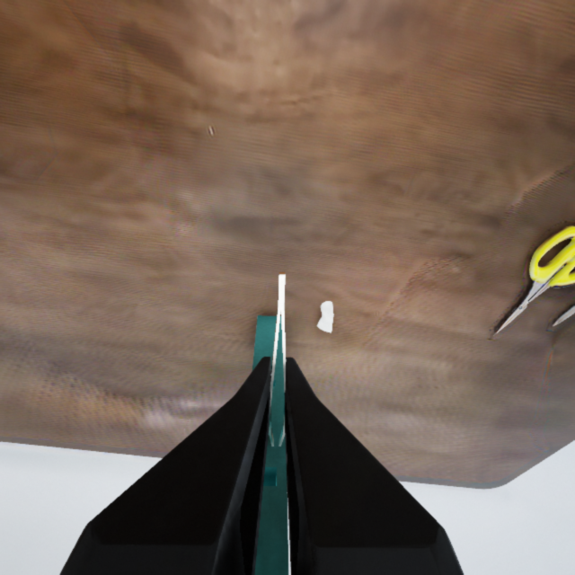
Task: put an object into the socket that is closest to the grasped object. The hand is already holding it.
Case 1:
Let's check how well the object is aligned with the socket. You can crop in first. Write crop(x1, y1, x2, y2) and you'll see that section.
crop(200, 380, 350, 530)
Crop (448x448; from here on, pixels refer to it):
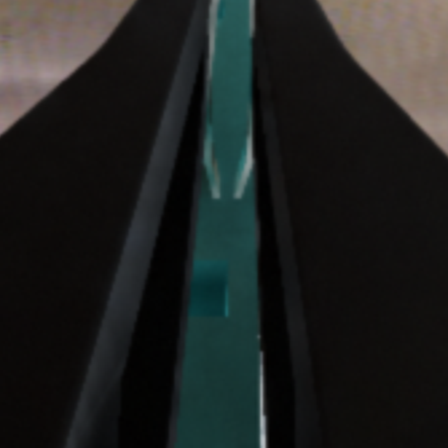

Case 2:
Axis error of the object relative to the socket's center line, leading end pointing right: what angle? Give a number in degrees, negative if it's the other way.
1

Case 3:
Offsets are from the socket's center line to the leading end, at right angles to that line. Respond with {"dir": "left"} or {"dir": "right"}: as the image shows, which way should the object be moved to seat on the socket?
{"dir": "left"}

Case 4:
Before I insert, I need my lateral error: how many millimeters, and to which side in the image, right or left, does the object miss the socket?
4.1 mm, right

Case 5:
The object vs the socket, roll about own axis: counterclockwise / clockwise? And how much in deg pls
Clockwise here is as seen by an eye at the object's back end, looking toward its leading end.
0°

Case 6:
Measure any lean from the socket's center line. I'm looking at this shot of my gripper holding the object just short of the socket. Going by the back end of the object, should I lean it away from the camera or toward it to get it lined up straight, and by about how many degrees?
Toward the camera, 11°

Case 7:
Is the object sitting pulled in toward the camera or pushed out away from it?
Pushed out away from the camera, 1.8 mm.

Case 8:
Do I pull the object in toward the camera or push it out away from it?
Pull it in toward the camera, 1.8 mm.

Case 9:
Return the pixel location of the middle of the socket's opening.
x=197, y=287

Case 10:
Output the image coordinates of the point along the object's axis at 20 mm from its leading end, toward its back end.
x=230, y=92

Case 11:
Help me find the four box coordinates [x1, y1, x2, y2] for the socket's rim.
[165, 259, 228, 316]

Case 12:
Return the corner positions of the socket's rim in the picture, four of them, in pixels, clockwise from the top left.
x=169, y=259, x=228, y=259, x=228, y=316, x=165, y=316

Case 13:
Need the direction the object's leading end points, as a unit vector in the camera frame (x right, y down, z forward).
[-0.04, 0.91, 0.41]

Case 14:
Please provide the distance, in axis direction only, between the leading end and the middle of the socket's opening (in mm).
29.2 mm

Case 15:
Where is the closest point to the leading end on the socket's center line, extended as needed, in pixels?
x=199, y=201

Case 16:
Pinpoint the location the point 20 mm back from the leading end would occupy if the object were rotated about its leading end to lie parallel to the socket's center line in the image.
x=231, y=116

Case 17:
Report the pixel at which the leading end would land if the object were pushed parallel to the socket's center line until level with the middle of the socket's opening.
x=222, y=275
